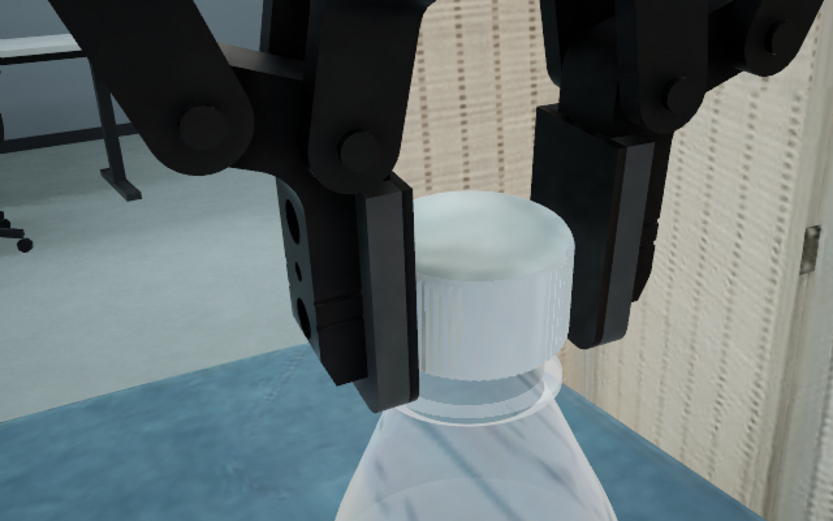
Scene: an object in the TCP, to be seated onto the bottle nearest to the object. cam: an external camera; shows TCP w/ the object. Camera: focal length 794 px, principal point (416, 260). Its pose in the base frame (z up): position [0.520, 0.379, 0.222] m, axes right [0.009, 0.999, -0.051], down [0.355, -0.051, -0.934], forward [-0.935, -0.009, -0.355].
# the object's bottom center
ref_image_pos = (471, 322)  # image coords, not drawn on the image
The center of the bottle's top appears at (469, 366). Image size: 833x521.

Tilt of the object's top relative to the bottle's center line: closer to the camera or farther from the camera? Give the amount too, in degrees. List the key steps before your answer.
If it were straight, the object would be seen about 65° from end-on
It's seen about 56° from end-on
Its top leans 65 - 56 = 9° closer to the camera, so its bottom points farther from the camera
Answer: Closer, 9°

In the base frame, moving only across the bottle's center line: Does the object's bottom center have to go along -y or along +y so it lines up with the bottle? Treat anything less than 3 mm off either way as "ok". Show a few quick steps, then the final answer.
Move right ≈ -0.6 mm, along [0.06, 1.00, 0.00]
Move farther from the camera ≈ -0.2 mm, along [-1.00, 0.06, 0.00]
y: -0.6 × 1.0 + -0.2 × 0.06 = -0.6 mm
Answer: ok

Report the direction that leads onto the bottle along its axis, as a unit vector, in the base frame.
[0.00, 0.00, -1.00]

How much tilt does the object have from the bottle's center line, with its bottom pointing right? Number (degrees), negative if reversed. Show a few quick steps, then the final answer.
Bottom at (471, 322)
10 mm back along its center line: (472, 271)
If it were straight, that would be at (469, 267)
The difference has a component of 2.5 px right
At about 6.06 px/mm, that's 2.5 / 6.06 = 0.4 mm
Its top leans asin(0.4 / 10) = 2° that way, so its bottom points left
Answer: -2

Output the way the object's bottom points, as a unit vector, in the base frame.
[-0.15, -0.03, -0.99]
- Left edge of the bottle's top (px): (377, 368)
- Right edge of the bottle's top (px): (562, 363)
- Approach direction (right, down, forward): [0.05, 0.93, 0.35]
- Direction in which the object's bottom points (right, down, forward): [0.02, 0.87, 0.49]
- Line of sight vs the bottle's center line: 62°
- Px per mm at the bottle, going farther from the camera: 2.8
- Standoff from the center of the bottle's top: 8.3 mm
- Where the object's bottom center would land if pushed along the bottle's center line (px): (472, 365)
